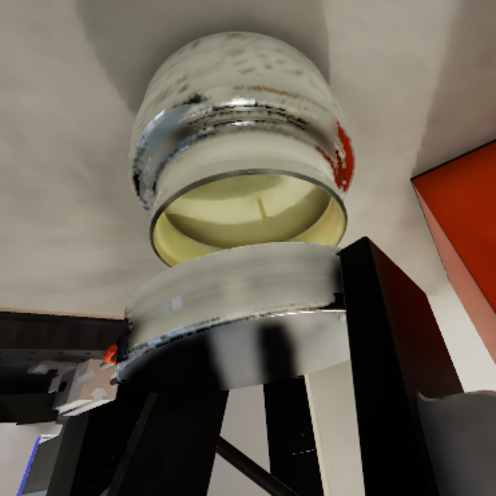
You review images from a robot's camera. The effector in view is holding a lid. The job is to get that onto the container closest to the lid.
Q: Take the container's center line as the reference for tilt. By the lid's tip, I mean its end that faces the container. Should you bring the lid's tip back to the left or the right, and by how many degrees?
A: The right, 2°
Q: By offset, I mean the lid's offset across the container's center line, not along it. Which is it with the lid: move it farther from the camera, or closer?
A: Move it closer to the camera, 2.4 mm.
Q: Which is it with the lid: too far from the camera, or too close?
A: Too far from the camera, 2.4 mm.
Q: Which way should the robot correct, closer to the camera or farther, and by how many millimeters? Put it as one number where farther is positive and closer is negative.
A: -2.4 mm
